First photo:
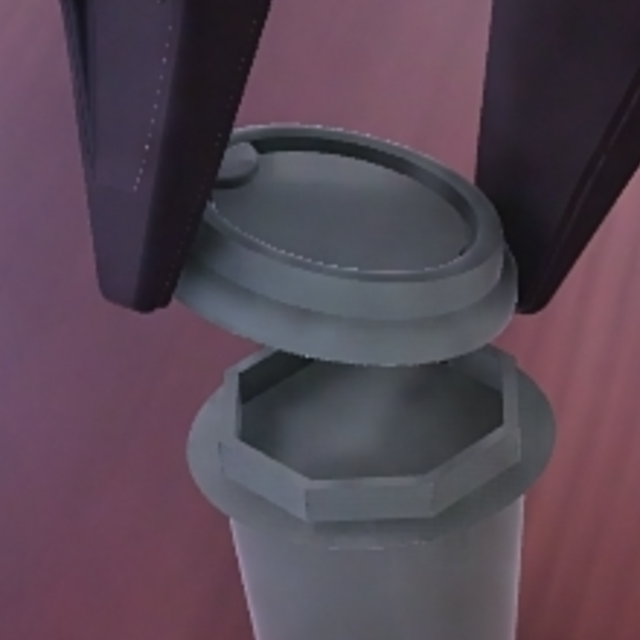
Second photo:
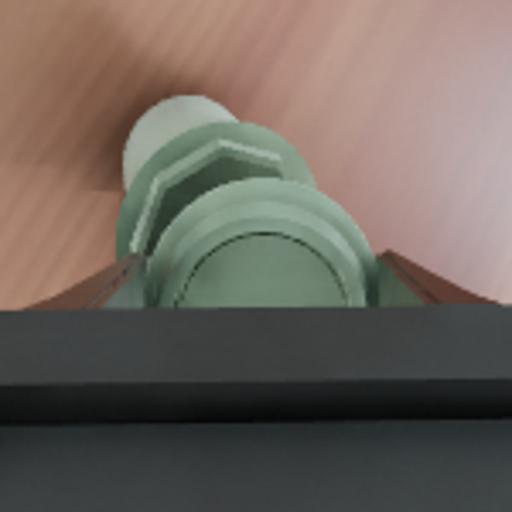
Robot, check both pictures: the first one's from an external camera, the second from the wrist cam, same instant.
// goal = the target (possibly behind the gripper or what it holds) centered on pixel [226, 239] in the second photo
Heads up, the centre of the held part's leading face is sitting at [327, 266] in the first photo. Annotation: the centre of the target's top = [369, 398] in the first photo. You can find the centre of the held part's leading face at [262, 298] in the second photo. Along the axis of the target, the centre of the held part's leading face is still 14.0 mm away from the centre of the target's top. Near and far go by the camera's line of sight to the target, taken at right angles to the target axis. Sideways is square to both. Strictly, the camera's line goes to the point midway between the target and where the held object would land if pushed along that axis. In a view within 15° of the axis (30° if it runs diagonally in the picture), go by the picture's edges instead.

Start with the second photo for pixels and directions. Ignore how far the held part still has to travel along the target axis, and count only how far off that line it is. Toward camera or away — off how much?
3.5 mm away from the camera.
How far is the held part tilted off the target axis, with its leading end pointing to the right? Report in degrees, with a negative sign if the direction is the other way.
+14
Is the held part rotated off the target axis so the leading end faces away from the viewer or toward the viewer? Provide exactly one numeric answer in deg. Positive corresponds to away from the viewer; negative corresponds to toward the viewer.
+7
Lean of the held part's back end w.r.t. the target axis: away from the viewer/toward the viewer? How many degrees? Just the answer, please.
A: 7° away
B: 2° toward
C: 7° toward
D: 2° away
C
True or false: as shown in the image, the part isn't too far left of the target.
True
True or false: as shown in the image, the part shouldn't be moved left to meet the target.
False
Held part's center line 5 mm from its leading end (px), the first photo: [337, 220]
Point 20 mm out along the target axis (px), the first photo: [355, 222]
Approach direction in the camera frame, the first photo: [0.03, 0.83, 0.55]
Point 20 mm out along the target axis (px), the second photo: [259, 302]
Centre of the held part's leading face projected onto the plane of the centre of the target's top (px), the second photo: [239, 255]
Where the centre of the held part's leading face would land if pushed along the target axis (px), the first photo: [337, 388]
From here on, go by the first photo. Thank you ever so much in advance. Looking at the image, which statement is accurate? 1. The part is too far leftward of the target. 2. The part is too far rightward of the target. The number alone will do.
1
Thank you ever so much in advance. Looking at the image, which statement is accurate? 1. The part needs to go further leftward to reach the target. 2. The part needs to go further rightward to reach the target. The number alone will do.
2
